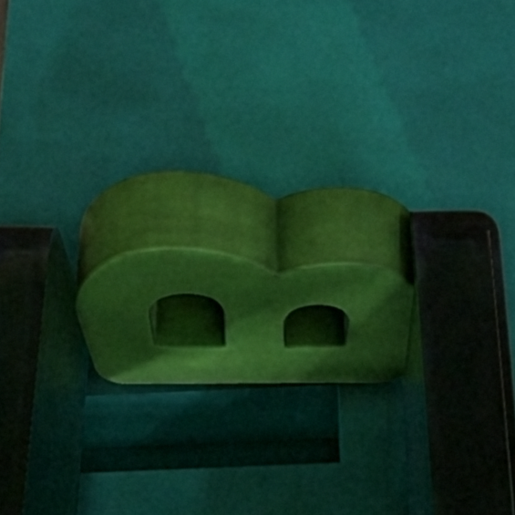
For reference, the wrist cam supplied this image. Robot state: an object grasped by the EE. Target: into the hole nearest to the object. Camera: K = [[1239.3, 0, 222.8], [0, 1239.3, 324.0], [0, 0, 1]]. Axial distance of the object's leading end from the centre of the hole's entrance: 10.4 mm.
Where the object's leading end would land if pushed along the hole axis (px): [257, 391]

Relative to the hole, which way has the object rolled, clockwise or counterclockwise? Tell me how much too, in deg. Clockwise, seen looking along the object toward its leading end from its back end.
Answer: 1° clockwise
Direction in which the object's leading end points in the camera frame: [0.02, 0.49, 0.87]
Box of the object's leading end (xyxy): [103, 312, 402, 385]
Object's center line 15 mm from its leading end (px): [251, 270]

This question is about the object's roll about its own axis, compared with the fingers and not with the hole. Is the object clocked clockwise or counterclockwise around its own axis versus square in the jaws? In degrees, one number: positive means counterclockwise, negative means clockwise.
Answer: 0

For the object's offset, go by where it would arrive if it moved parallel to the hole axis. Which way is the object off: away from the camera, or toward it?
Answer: away
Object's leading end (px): [252, 348]
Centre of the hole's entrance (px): [191, 429]

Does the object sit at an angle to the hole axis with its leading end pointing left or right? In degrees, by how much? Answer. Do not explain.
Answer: 4° left

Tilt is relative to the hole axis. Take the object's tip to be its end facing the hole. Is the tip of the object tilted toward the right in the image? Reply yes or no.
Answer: no

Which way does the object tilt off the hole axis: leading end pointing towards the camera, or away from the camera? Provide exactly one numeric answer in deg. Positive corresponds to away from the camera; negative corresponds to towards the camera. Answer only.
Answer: -1
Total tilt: 4°
